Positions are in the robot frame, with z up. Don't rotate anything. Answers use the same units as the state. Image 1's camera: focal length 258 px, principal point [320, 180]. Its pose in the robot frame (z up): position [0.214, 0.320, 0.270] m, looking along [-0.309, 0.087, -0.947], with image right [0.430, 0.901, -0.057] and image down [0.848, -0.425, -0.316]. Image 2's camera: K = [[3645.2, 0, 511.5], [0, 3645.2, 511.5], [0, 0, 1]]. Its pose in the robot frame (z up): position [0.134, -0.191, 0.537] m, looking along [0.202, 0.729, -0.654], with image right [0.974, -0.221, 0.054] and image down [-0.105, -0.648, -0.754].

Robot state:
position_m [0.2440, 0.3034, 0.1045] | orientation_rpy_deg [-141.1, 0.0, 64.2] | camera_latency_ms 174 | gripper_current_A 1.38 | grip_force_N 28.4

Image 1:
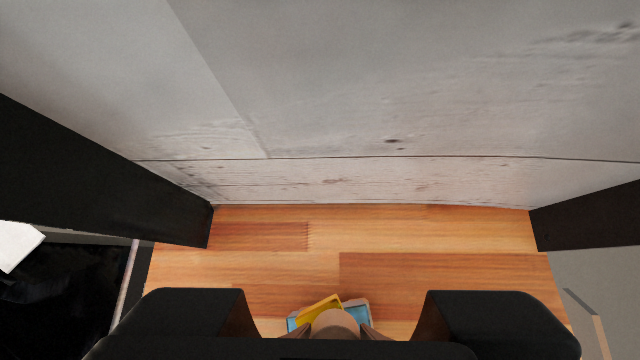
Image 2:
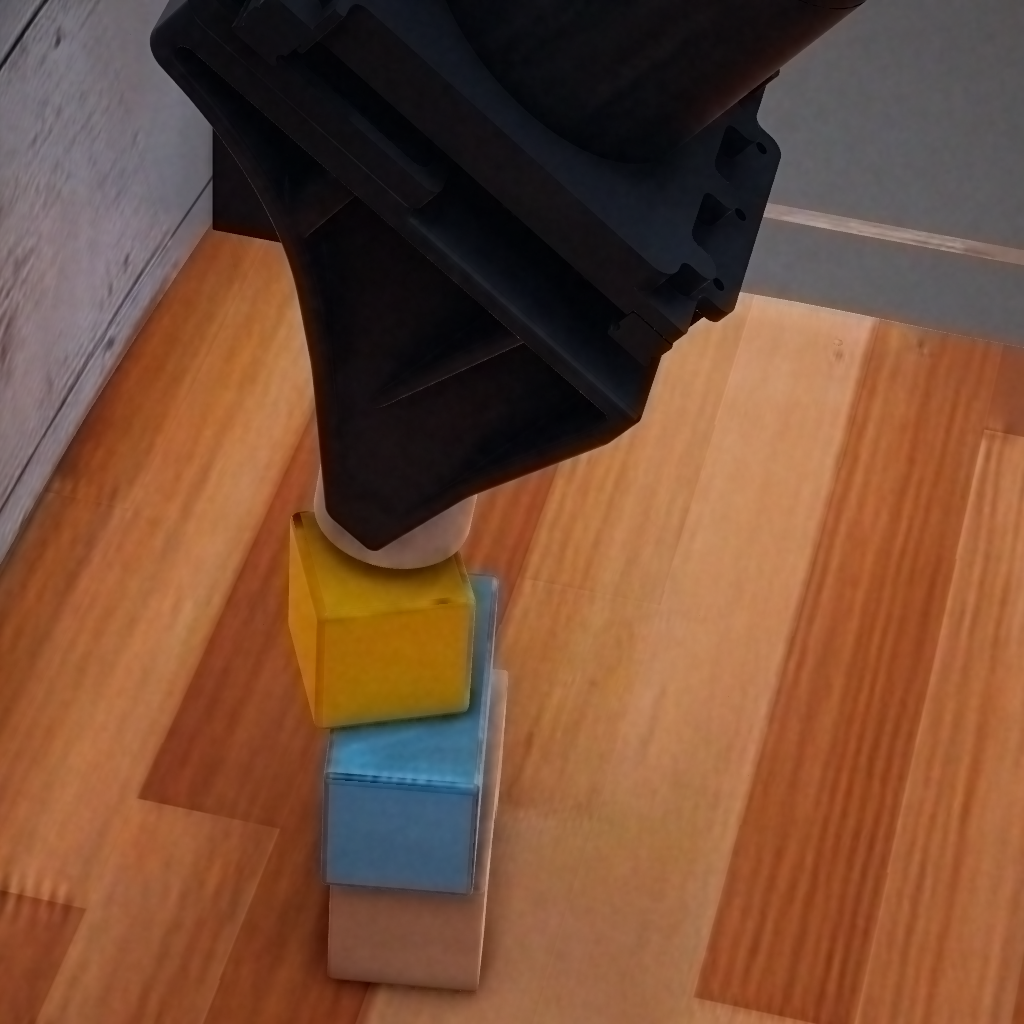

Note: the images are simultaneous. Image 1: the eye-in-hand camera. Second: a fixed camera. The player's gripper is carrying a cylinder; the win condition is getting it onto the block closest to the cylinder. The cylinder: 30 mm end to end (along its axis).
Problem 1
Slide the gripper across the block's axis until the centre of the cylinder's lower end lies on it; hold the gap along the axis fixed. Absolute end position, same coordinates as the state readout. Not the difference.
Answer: [0.2413, 0.2981, 0.1045]
